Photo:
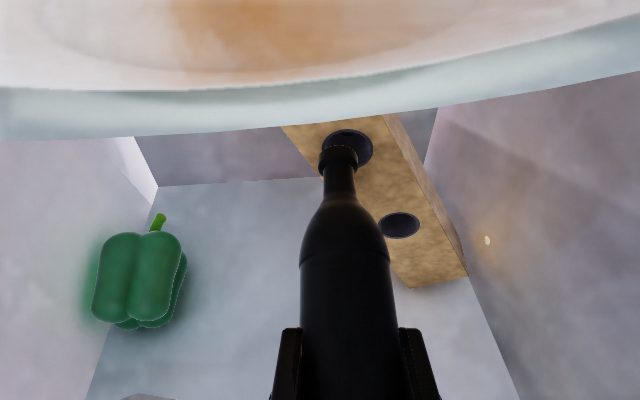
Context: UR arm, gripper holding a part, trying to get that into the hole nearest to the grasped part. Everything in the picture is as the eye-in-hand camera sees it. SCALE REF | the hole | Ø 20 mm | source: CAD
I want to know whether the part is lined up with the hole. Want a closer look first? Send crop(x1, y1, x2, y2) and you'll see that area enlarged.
crop(200, 80, 420, 300)
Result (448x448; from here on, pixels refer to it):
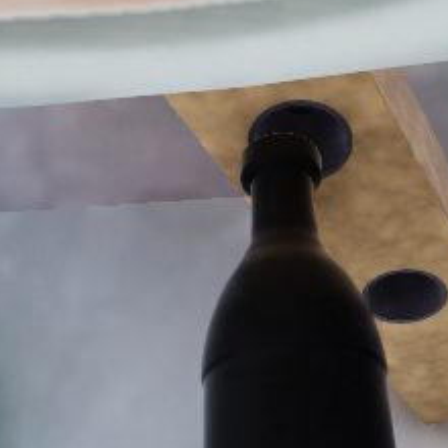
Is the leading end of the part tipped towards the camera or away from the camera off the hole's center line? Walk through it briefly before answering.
Leading end at (279, 157)
50 mm back along its center line: (293, 379)
If it were straight, that would be at (268, 355)
The difference has a component of 27.3 px away from the camera
At about 3.36 px/mm, that's 27.3 / 3.36 = 8.1 mm
Its tail end leans asin(8.1 / 50) = 9° that way, so its leading end points towards the camera
=> towards
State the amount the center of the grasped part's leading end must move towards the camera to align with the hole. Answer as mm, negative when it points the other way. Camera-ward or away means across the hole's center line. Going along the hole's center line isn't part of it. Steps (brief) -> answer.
Leading end at (279, 157), hole at (299, 143)
Gap along the axis ≈ 5.3 mm
Pushed straight in, it lands at (280, 141)
Its miss has a component of 1.5 px towards the camera
Scale that way ≈ 3.67 px/mm
Offset = 1.5 / 3.67 = 0.4 mm
=> -0.4
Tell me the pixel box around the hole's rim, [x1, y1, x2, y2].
[253, 105, 346, 178]
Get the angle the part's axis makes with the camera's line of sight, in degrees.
49
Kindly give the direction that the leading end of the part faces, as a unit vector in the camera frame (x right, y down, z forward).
[-0.02, -0.83, 0.56]
